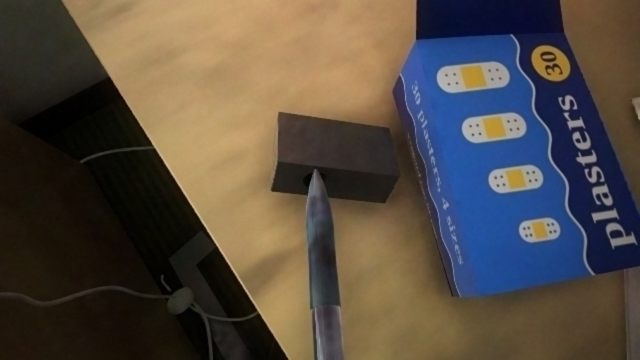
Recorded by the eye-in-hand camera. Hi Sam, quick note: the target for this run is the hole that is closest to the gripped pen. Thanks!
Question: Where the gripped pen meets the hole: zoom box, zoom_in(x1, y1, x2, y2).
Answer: zoom_in(260, 140, 390, 270)
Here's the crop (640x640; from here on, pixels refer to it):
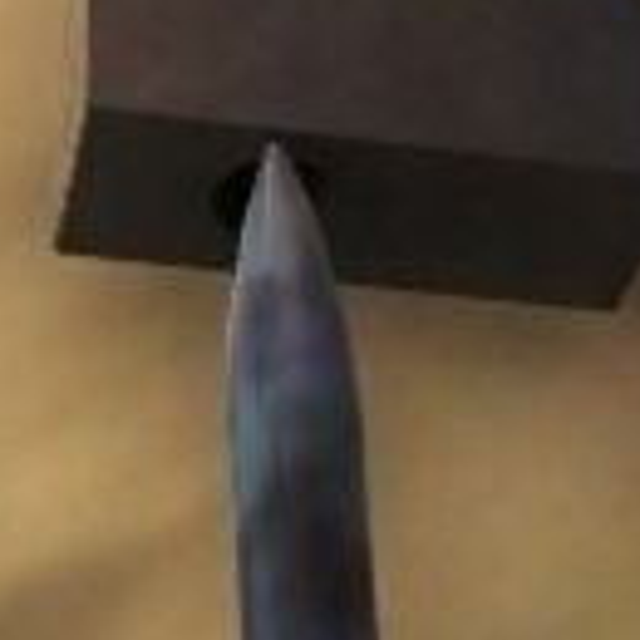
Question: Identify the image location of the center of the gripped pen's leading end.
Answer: (274, 147)
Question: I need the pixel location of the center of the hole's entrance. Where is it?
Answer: (274, 201)
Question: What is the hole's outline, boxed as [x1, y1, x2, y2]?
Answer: [211, 159, 337, 241]
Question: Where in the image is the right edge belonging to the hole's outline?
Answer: (337, 197)
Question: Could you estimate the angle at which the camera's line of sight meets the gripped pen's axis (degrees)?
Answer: 61°
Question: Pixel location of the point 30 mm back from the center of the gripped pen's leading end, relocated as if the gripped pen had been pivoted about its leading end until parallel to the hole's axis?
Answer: (295, 476)
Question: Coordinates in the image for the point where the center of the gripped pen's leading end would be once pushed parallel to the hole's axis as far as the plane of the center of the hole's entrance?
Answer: (274, 140)
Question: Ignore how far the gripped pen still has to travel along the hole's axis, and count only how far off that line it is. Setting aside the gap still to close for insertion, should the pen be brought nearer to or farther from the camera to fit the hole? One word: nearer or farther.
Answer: farther
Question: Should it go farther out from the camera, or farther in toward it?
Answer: Farther out from the camera, 7 mm.
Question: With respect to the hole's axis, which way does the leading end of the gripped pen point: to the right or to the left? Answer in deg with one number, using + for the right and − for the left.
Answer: 0
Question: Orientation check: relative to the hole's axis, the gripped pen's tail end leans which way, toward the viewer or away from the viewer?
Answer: Away
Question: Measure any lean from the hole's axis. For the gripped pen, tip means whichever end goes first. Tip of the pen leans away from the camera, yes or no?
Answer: No
